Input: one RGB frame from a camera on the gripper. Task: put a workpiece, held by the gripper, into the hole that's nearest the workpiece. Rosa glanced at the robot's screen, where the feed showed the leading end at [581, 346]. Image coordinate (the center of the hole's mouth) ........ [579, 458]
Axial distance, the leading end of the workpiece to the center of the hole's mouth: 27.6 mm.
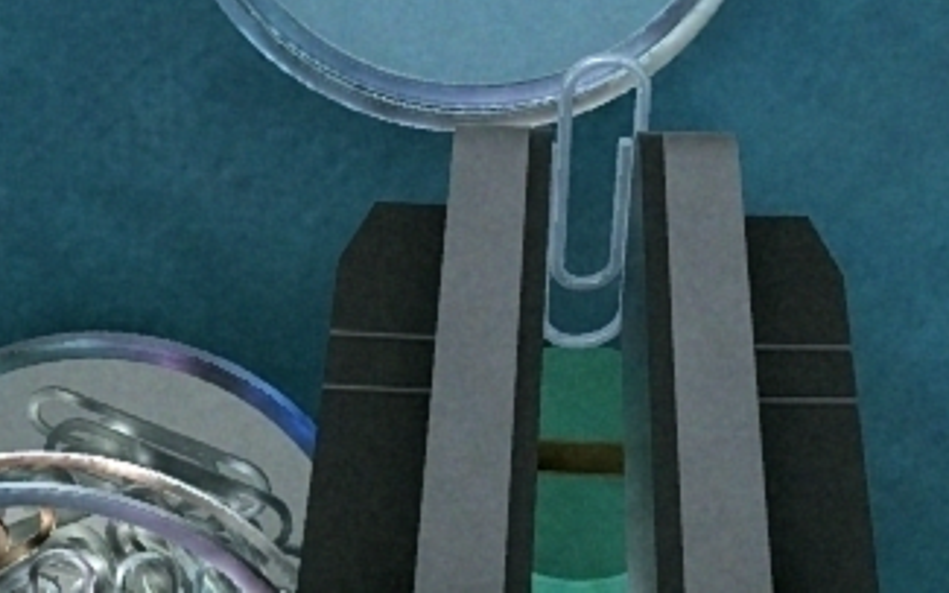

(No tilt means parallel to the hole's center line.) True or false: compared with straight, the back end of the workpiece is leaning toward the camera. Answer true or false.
false

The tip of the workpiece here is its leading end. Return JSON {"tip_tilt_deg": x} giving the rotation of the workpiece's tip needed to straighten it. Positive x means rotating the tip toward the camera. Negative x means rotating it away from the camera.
{"tip_tilt_deg": -14}

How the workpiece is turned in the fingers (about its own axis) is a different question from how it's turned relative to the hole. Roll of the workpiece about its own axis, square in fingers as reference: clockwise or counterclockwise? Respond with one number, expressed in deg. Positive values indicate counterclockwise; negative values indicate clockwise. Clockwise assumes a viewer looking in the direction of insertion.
+9

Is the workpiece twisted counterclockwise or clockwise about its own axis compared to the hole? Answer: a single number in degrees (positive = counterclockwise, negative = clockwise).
+10

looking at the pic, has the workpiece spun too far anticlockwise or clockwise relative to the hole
anticlockwise

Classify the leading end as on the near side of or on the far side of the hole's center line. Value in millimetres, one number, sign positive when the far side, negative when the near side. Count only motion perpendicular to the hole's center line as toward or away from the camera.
-5.2
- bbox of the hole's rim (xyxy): [525, 441, 632, 475]
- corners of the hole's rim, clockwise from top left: [527, 441], [632, 446], [631, 475], [525, 470]
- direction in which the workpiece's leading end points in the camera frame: [-0.07, 0.80, 0.60]
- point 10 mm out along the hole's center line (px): [584, 401]
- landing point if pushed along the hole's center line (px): [567, 512]
